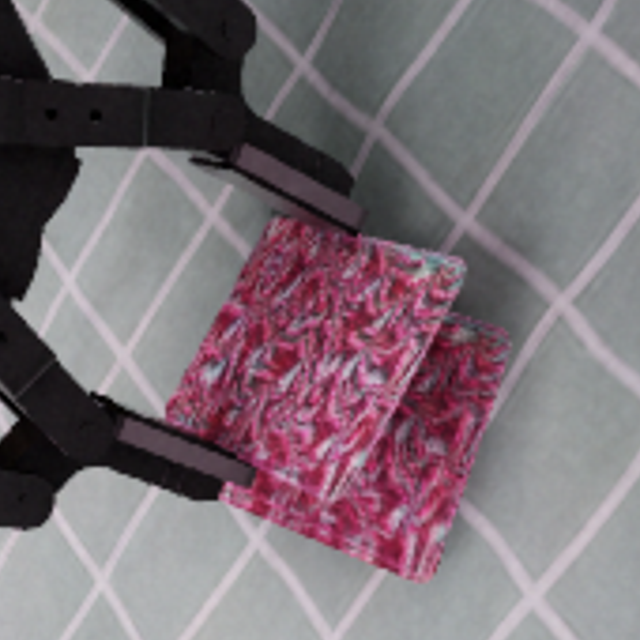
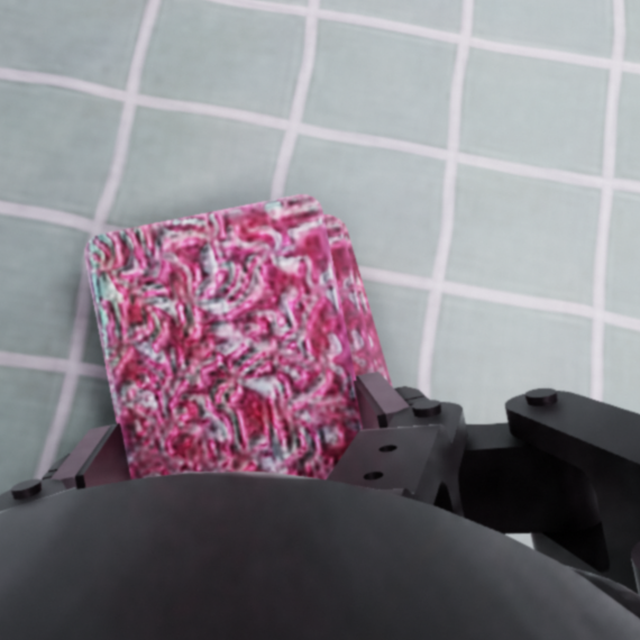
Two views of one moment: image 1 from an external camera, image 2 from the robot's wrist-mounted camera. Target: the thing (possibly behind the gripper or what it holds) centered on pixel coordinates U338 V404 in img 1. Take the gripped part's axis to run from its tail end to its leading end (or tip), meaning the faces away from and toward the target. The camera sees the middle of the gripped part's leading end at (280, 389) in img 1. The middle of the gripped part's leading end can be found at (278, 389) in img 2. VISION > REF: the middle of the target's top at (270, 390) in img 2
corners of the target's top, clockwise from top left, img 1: (261, 248), (516, 332), (428, 585), (190, 465)
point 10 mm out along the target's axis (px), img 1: (308, 396)
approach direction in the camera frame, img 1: [0.68, 0.15, 0.72]
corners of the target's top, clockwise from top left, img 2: (133, 247), (340, 210), (417, 544), (189, 599)
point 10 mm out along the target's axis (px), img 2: (274, 391)
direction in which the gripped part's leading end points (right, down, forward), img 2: [0.13, -0.01, 0.99]
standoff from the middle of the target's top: 19.4 mm
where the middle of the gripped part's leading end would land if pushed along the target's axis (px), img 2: (270, 389)
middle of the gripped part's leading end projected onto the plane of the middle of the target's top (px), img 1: (340, 405)
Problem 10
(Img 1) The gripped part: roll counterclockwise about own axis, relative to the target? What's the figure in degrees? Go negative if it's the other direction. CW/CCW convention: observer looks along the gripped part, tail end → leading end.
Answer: 0
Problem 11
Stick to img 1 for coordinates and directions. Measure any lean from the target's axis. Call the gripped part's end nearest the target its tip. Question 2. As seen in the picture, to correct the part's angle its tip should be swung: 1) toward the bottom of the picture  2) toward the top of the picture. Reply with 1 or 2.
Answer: 2
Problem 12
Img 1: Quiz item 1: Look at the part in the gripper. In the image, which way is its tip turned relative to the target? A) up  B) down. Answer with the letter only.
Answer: B
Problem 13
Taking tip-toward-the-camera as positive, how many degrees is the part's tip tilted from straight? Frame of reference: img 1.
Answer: 11 degrees
